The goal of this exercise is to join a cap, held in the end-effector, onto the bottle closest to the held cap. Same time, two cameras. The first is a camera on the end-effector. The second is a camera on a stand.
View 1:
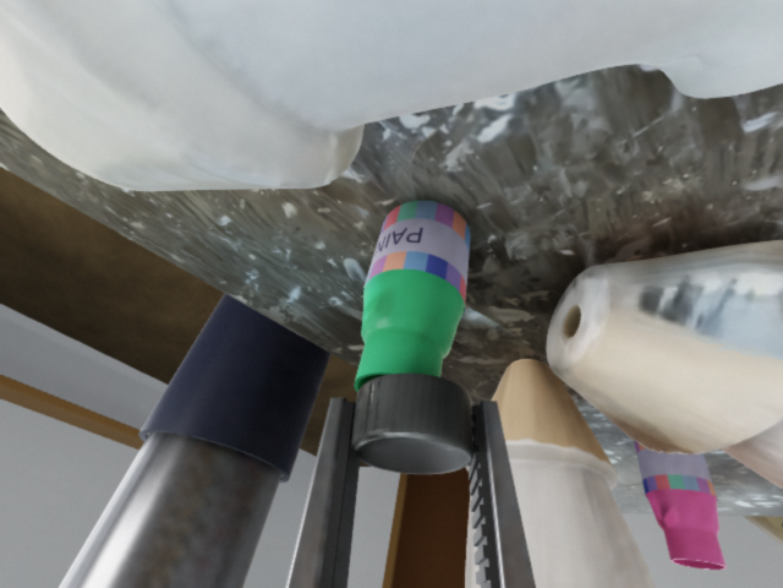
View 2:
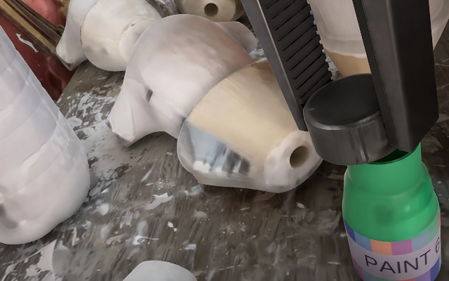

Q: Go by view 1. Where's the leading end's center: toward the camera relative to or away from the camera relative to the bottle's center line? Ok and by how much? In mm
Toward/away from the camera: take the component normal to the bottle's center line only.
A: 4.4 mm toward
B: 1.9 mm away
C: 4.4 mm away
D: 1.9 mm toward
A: A
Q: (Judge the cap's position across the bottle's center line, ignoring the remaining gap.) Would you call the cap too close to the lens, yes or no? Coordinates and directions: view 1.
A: Yes
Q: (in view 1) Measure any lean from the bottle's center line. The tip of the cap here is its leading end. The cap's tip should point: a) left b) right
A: b
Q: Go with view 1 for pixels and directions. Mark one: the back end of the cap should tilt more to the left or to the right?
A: left
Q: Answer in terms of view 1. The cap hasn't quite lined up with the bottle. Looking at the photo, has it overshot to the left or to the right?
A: It has overshot to the right.
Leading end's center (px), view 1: (413, 400)
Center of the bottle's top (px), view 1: (395, 393)
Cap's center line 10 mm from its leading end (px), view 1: (412, 432)
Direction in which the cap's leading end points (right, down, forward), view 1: [0.07, -0.76, 0.64]
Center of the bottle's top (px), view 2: (380, 139)
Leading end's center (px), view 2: (359, 134)
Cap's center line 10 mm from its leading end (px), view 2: (353, 114)
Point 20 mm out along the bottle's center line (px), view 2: (375, 97)
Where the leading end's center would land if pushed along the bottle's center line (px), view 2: (360, 140)
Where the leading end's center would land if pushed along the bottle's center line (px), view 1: (415, 391)
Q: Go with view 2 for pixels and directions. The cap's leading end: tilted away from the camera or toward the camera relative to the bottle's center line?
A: Toward
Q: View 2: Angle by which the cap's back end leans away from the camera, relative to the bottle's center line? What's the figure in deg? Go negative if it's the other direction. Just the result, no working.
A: 3
